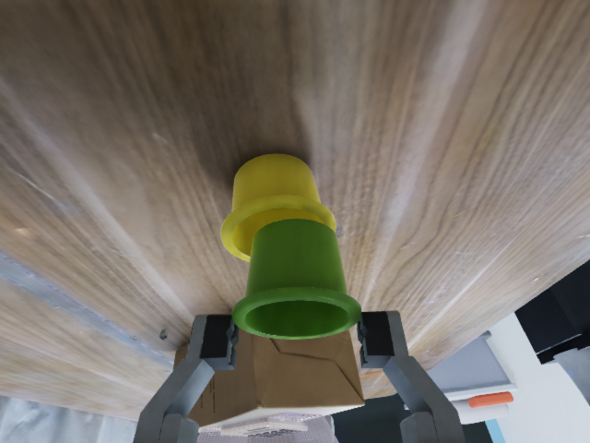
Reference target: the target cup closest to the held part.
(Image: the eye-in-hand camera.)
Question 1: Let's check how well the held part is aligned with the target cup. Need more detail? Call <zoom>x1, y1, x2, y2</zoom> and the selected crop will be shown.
<zoom>150, 160, 370, 380</zoom>
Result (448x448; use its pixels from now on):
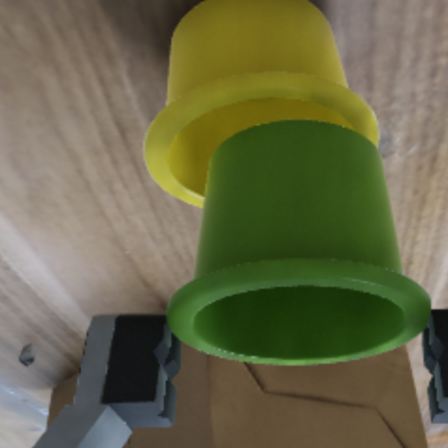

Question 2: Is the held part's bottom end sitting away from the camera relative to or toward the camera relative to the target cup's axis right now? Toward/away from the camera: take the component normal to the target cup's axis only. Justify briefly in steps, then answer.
Leading end at (296,169), target cup at (264,158)
Gap along the axis ≈ 5.6 mm
Pushed straight in, it lands at (293,148)
Its miss has a component of 6.4 px toward the camera
Scale that way ≈ 2.36 px/mm
Offset = 6.4 / 2.36 = 2.7 mm
Answer: toward

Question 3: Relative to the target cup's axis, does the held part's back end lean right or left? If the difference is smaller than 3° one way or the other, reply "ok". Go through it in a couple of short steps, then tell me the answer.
Leading end at (296,169)
30 mm back along its center line: (298,296)
If it were straight, that would be at (312,295)
The difference has a component of 14.0 px left
At about 5.01 px/mm, that's 14.0 / 5.01 = 2.8 mm
Its back end leans asin(2.8 / 30) = 5° that way, so its leading end points right
Answer: left

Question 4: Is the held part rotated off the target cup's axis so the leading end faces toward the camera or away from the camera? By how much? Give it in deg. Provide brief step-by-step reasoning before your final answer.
If it were straight, the held part would be seen about 58° from end-on
It's seen about 58° from end-on
Its back end leans 58 - 58 = 0°
Answer: 0°

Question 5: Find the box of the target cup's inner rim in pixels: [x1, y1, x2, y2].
[169, 101, 358, 205]

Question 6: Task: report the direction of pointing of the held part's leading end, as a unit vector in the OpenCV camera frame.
[-0.02, -0.81, 0.59]

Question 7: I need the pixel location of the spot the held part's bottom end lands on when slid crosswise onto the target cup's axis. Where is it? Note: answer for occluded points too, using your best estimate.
(266,179)
